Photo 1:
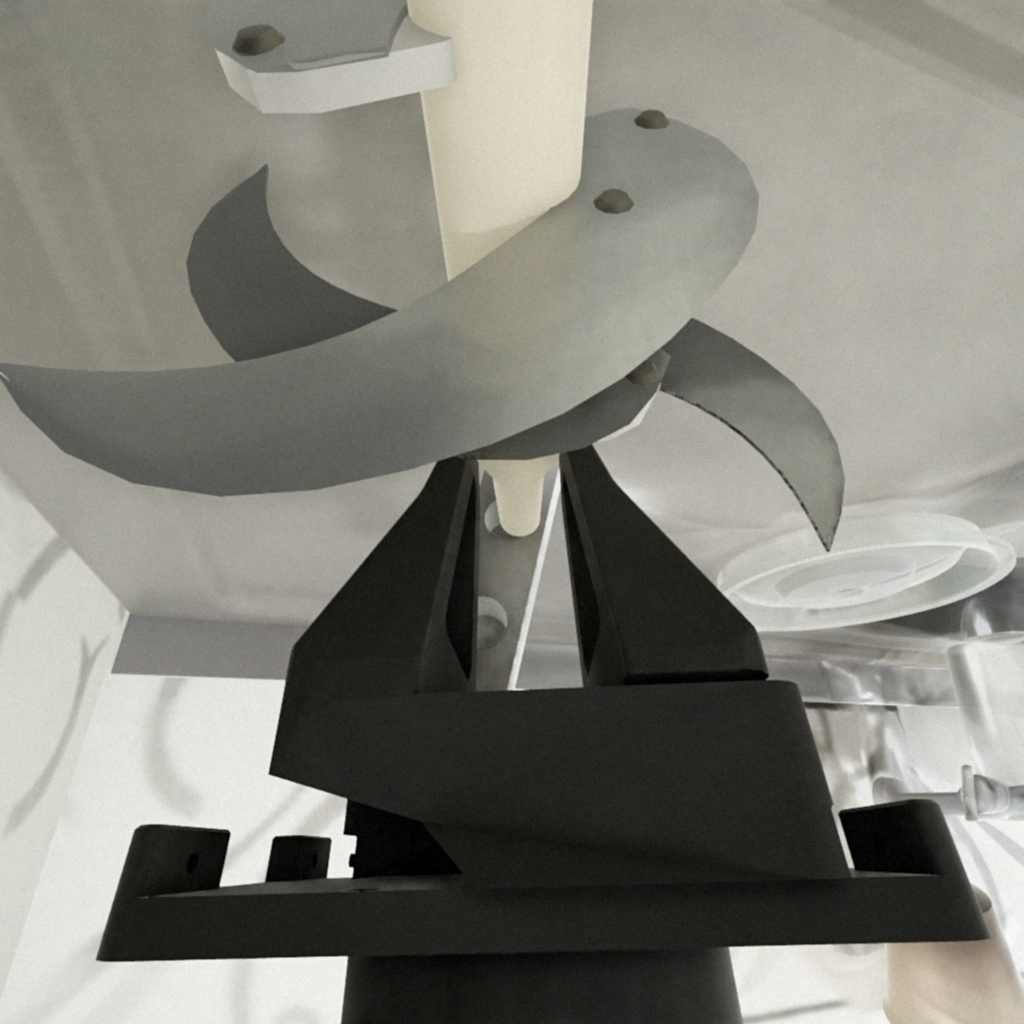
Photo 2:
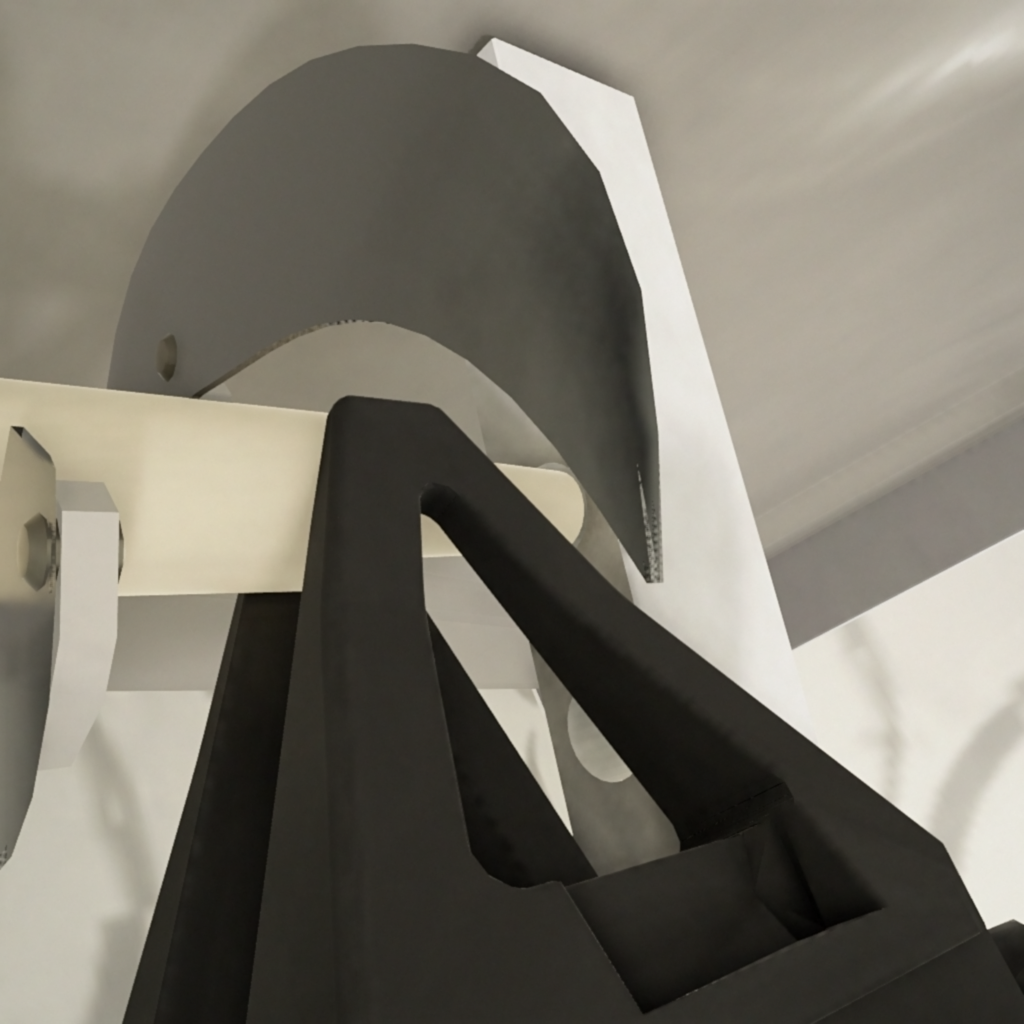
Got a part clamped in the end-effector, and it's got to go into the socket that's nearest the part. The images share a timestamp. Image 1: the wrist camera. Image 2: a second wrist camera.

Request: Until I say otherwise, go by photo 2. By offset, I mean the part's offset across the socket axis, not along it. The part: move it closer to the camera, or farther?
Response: Farther
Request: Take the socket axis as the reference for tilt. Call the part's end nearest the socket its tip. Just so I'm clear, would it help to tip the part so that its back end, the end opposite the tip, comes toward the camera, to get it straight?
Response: Yes
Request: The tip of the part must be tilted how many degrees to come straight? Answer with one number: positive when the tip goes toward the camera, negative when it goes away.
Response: -3.1°
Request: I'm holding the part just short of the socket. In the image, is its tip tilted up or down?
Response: Down
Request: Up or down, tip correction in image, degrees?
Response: Up 2.8°
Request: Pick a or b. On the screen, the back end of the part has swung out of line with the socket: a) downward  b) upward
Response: b
